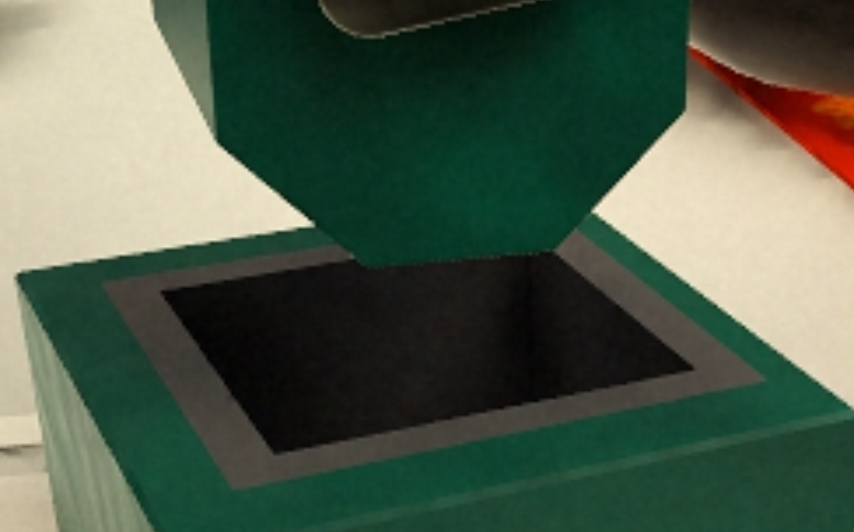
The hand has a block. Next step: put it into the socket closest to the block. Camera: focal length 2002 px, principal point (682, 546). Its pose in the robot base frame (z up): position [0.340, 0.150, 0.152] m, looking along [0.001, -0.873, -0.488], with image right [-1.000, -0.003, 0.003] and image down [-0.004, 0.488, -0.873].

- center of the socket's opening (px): (416, 328)
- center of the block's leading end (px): (408, 184)
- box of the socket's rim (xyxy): [159, 230, 697, 454]
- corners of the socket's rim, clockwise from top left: (159, 291), (528, 230), (697, 369), (274, 454)
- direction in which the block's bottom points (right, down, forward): [-0.04, 0.87, 0.49]
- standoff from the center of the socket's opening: 15 mm
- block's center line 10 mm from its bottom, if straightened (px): (401, 77)
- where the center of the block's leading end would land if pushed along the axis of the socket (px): (417, 330)

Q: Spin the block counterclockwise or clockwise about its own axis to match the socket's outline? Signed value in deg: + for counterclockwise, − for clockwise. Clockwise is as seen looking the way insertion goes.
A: 6

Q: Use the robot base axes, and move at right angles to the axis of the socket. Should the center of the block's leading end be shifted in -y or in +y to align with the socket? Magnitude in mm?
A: 0 mm

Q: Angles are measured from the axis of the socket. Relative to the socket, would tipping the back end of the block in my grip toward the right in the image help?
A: No

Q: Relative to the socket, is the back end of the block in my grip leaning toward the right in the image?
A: Yes

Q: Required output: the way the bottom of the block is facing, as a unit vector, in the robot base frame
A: [0.04, 0.00, -1.00]

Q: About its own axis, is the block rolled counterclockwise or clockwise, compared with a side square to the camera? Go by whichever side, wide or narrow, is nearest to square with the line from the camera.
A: counterclockwise

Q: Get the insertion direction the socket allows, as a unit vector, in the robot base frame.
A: [0.00, 0.00, -1.00]
